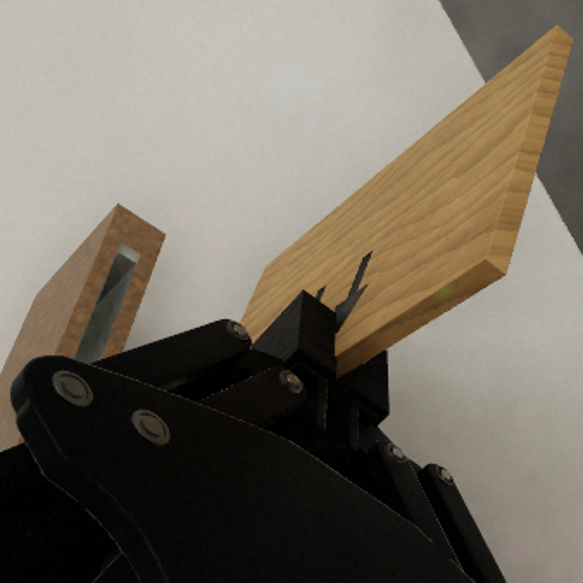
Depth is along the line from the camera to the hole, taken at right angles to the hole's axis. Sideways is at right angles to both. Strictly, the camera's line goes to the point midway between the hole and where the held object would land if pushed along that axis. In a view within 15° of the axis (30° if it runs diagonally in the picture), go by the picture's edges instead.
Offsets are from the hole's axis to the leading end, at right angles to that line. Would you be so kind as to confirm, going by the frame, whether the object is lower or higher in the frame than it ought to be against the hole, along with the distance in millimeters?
Lower, 20.0 mm

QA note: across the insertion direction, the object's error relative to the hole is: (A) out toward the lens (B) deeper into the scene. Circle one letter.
B

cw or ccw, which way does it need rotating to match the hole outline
ccw

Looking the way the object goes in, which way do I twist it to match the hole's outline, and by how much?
Counterclockwise, 5°

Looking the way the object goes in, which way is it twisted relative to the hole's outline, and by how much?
Clockwise, 5°

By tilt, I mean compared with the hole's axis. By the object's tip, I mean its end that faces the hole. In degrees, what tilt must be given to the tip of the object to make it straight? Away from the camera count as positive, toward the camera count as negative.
-6°

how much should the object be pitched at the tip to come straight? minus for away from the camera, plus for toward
+6°
